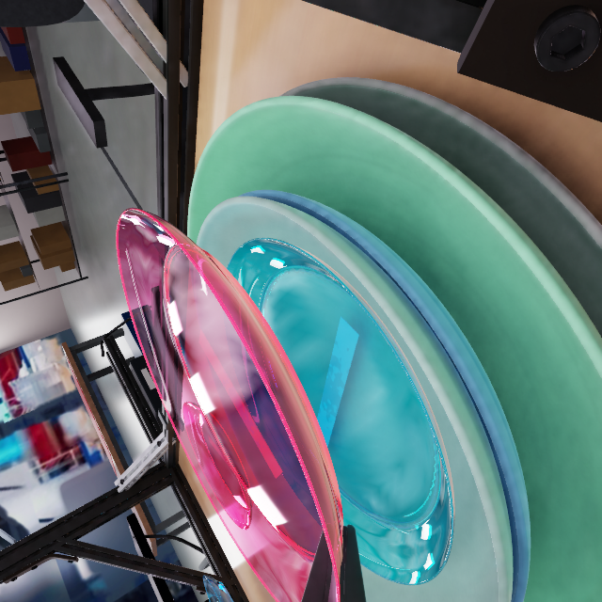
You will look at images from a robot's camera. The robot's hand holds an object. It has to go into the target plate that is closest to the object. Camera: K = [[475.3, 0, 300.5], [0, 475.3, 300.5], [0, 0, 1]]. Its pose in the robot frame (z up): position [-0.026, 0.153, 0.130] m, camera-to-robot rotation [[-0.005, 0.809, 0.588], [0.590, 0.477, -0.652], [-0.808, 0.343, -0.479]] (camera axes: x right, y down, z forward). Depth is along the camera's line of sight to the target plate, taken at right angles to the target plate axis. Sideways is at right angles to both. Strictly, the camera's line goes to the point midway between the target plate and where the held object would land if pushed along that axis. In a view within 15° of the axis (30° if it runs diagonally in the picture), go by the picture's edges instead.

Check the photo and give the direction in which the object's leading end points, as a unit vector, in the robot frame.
[-0.02, 0.01, -1.00]
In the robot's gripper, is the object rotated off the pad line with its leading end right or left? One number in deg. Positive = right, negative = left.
47
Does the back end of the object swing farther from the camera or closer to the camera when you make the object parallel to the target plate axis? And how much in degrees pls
1° closer
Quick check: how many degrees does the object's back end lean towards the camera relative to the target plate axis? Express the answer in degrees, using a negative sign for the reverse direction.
-1
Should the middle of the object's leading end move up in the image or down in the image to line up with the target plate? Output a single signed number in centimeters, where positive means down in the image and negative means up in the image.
2.03
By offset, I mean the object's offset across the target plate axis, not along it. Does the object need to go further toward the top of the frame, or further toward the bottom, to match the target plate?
Further toward the bottom
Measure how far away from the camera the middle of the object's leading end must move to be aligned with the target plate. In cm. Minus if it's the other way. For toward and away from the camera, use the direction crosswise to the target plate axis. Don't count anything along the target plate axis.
1.78
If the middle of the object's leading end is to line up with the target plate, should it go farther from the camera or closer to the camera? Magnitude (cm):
1.78 cm farther
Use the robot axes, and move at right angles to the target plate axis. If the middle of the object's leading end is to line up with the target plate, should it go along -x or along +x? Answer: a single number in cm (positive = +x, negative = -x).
2.64
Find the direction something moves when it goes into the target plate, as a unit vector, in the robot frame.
[0.00, 0.00, -1.00]
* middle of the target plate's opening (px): [298, 426]
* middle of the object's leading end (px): [238, 401]
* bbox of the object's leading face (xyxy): [165, 240, 347, 564]
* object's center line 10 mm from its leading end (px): [214, 413]
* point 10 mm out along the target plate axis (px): [279, 437]
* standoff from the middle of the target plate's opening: 2.43 cm
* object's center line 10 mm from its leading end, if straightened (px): [214, 413]
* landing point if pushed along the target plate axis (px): [290, 374]
